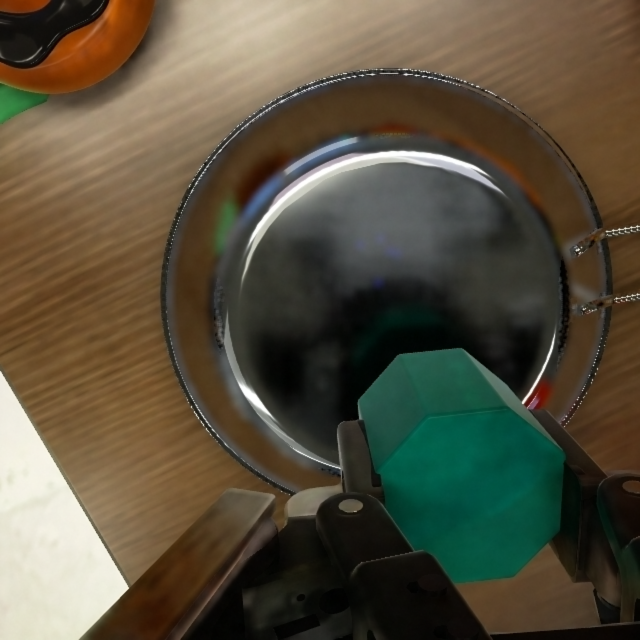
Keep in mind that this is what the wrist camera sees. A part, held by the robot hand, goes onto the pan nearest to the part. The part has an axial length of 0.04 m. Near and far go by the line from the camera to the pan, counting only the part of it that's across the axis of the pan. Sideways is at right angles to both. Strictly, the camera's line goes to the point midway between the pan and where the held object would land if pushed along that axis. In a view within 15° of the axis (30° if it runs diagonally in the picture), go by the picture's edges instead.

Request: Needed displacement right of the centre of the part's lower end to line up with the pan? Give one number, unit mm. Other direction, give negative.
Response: -1.0
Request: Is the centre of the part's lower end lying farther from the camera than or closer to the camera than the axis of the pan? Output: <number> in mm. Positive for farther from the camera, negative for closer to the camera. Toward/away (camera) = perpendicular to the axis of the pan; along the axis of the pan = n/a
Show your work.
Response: Leading end at (433, 421), pan at (388, 321)
Gap along the axis ≈ 17.5 mm
Pushed straight on, it lands at (425, 400)
Its miss has a component of 86.9 px farther from the camera
Scale that way ≈ 3.56 px/mm
Offset = 86.9 / 3.56 = 24.4 mm
Answer: 24.4
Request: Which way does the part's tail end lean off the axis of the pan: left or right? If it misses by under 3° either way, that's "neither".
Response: neither
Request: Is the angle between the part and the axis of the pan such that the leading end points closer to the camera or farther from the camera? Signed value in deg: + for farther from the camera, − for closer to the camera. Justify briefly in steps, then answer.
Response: If it were straight, the part would be seen about 20° from end-on
It's seen about 25° from end-on
Its tail end leans 25 - 20 = 5° farther from the camera, so its leading end points closer to the camera
Answer: -5
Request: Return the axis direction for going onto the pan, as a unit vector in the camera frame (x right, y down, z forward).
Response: [0.02, -0.18, 0.98]
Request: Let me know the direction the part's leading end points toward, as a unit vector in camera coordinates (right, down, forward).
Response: [-0.03, -0.25, 0.97]
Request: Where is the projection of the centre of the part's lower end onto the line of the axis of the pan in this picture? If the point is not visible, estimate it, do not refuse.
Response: (393, 335)
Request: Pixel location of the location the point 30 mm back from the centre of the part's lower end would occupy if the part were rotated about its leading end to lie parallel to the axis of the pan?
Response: (453, 467)
